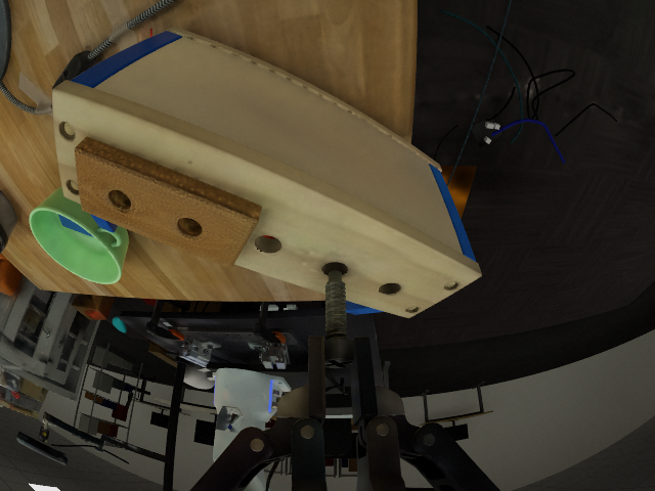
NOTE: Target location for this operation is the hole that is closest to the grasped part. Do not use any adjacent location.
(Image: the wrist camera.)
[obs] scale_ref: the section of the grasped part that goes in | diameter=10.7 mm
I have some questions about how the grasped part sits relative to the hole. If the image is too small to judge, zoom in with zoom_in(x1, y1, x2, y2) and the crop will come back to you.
zoom_in(280, 230, 400, 350)
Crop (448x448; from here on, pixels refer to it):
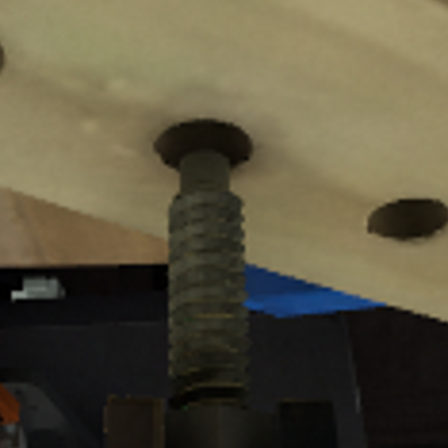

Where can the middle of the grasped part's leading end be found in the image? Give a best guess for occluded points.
(204, 161)

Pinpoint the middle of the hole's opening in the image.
(204, 148)

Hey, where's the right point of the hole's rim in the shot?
(251, 148)

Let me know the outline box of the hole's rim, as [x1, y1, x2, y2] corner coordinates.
[157, 121, 250, 173]

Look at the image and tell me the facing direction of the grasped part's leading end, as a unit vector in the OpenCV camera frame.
[-0.01, -0.79, 0.61]

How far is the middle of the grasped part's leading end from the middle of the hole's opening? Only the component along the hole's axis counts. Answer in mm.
1 mm

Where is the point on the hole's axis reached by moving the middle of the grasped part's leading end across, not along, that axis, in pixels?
(204, 154)

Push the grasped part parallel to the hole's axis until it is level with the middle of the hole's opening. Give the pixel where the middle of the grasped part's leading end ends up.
(204, 155)

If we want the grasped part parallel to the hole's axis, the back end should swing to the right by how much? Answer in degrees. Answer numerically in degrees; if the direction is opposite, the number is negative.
-1

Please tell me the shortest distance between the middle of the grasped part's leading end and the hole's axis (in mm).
2
